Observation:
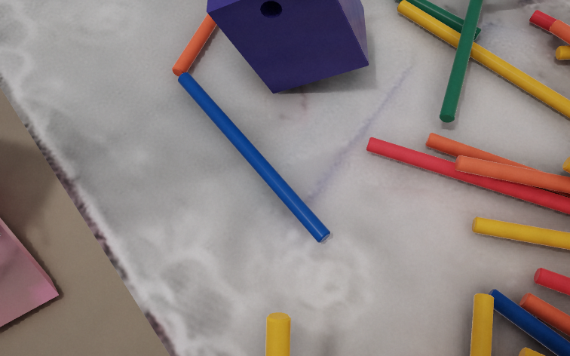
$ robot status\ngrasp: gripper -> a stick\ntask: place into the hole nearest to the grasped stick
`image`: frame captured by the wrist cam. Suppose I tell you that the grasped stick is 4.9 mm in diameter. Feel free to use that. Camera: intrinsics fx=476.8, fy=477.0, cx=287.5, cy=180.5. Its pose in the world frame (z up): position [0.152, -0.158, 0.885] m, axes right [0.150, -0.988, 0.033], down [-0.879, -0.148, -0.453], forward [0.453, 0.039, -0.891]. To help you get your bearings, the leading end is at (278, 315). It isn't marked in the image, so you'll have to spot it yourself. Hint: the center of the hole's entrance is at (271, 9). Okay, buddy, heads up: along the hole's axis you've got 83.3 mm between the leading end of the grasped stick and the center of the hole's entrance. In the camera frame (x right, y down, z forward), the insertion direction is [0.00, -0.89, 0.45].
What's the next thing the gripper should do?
Swing the stick's tail end 31 degrees towards the camera, pivoting on its leading end. Shift the stick 3.0 mm left. Then slide it straight in.
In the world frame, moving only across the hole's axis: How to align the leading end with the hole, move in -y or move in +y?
+y
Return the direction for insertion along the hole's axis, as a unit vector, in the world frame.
[0.99, 0.15, 0.00]
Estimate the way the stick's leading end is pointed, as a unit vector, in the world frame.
[0.85, 0.12, 0.52]
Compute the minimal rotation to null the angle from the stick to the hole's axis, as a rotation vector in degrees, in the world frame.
[-5, 31, 0]
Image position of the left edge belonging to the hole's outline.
(260, 9)
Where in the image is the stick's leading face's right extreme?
(291, 316)
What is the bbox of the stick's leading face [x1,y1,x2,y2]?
[266, 311, 290, 320]
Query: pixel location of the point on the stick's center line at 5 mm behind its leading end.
(278, 340)
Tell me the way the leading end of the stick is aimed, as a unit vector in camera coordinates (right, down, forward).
[0.02, -1.00, -0.07]
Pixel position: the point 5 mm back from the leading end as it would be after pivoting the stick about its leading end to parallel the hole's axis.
(278, 342)
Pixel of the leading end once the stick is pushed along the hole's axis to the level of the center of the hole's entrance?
(282, 9)
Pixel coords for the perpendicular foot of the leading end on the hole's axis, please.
(263, 316)
